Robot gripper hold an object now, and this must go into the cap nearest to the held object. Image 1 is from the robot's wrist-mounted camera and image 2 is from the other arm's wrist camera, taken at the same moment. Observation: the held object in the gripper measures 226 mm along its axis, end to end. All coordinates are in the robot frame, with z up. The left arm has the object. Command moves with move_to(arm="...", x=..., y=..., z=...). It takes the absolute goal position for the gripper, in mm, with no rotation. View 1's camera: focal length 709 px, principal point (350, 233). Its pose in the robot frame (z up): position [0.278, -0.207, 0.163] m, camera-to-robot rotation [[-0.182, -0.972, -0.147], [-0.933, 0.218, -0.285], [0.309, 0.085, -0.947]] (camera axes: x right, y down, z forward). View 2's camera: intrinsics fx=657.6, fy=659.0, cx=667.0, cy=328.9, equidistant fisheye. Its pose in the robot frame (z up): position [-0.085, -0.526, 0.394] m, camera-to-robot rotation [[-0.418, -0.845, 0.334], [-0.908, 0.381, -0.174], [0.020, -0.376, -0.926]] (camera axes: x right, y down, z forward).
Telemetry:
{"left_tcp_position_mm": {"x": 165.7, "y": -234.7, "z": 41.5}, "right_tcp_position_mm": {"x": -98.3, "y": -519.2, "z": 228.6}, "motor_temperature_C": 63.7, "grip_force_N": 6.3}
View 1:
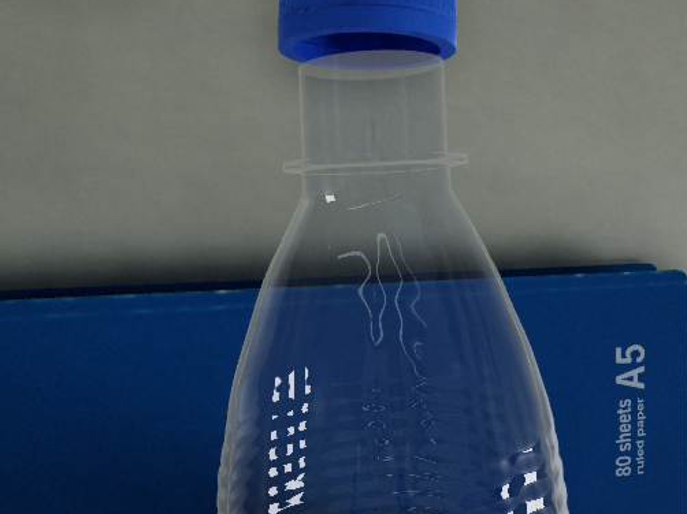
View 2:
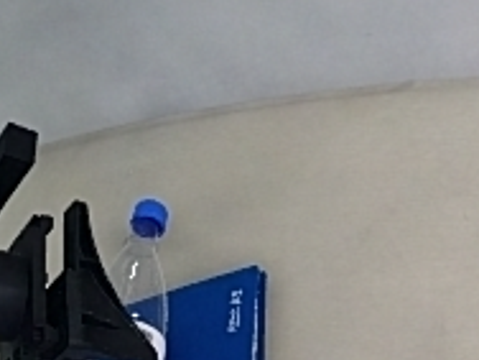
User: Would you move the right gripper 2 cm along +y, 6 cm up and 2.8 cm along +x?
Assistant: move_to(arm="right", x=-70.3, y=-499.2, z=288.6)
